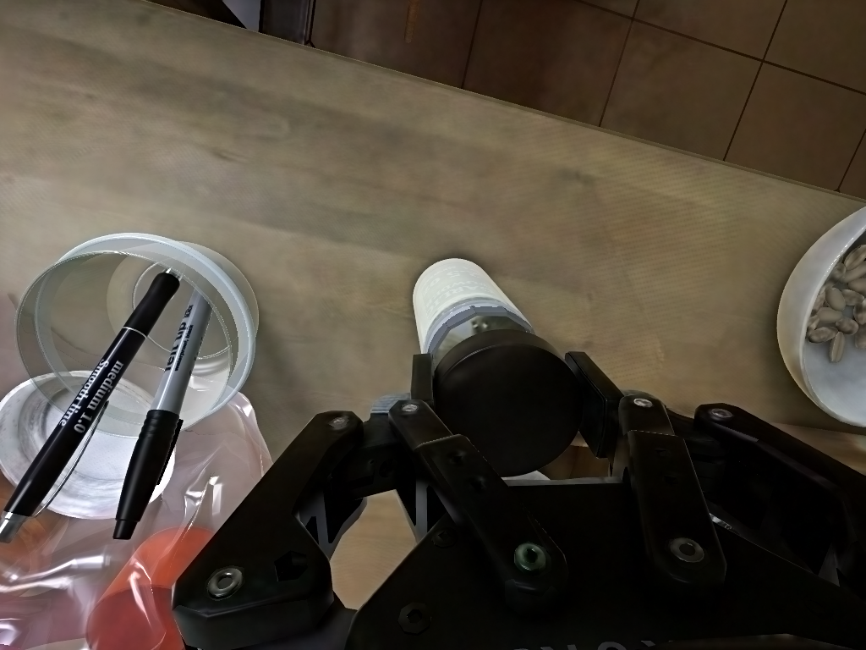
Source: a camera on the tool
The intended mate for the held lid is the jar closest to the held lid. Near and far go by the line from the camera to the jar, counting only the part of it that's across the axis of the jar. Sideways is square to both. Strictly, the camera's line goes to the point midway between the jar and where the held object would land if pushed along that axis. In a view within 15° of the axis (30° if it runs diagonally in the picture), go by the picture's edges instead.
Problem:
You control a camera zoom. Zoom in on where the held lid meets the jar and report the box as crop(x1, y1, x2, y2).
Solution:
crop(360, 240, 640, 520)
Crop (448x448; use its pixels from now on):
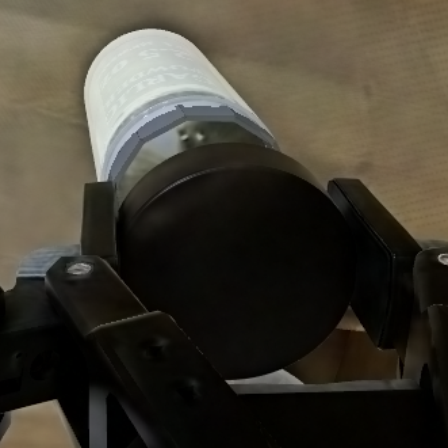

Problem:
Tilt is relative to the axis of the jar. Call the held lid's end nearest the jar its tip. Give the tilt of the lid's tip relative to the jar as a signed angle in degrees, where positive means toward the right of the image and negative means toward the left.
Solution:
+4°

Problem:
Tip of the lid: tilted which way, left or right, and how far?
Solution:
4° to the right

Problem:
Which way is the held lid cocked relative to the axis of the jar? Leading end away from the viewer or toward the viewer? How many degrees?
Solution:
0°

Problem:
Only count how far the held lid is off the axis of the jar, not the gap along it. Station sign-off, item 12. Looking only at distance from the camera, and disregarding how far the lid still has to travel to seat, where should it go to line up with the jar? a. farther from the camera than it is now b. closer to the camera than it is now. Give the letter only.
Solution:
b

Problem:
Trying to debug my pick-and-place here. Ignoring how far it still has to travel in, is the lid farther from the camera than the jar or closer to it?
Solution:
Farther
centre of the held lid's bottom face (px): (224, 248)
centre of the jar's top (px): (203, 204)
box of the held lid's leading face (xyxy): [109, 141, 339, 344]
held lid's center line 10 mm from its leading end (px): (233, 271)
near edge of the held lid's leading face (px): (172, 153)
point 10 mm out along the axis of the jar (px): (213, 221)
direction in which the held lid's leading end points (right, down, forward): [-0.04, -0.34, 0.94]
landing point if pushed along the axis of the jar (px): (209, 219)
